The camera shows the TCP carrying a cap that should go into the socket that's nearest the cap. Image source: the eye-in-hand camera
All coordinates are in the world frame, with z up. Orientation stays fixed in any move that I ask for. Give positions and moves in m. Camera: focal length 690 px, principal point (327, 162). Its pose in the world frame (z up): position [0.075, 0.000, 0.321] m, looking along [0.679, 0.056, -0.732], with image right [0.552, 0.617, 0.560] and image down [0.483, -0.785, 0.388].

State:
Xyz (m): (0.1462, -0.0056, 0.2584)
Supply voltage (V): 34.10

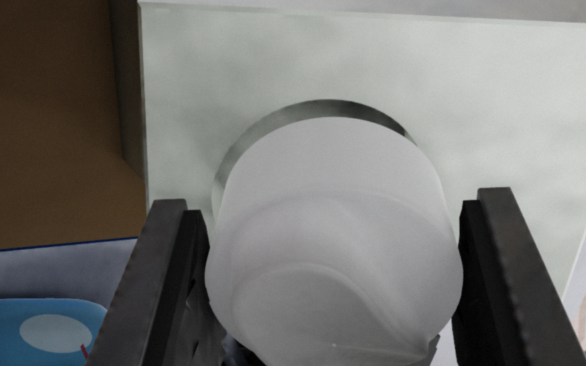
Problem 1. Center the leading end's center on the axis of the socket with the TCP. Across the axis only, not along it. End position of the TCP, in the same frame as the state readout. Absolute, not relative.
(0.1499, -0.0091, 0.2581)
